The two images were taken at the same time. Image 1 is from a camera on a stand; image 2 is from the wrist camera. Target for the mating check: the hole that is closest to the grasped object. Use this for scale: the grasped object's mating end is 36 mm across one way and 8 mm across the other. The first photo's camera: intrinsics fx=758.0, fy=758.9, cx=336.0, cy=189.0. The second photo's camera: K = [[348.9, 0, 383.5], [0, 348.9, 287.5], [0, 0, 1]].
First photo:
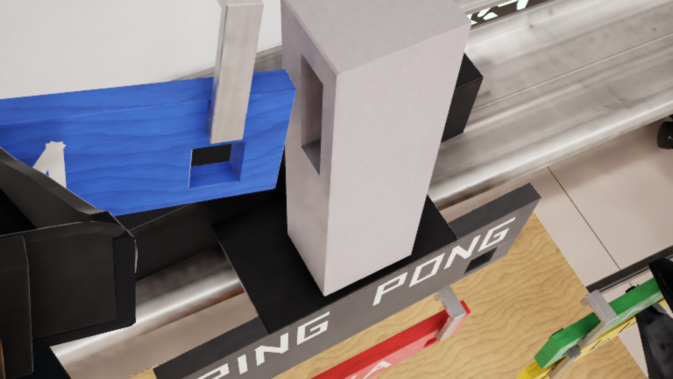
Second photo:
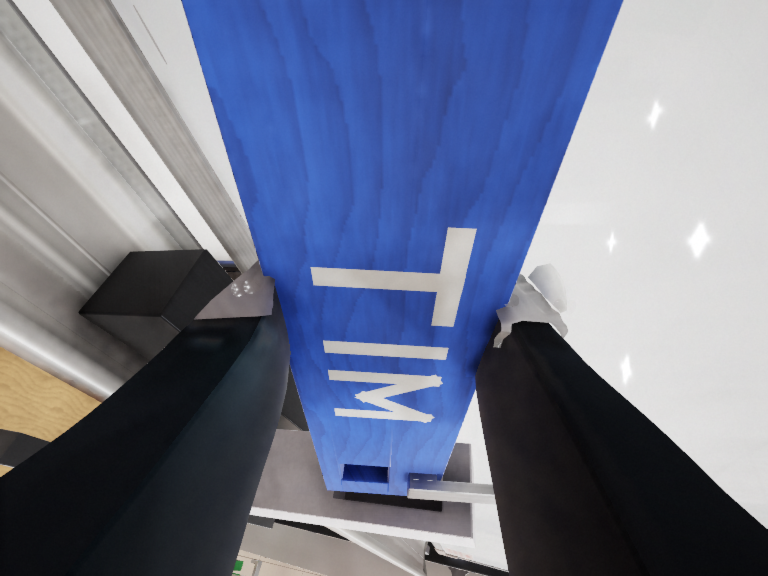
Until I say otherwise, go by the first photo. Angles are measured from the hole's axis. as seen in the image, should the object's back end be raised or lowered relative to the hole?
it should be lowered.

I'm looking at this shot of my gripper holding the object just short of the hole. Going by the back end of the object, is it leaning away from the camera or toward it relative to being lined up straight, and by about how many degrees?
Toward the camera, 6°

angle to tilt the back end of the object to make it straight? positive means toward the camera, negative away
-6°

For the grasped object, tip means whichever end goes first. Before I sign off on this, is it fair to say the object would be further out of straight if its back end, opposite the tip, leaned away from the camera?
No

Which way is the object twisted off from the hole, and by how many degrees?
Counterclockwise, 5°

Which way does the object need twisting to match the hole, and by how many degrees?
Clockwise, 5°
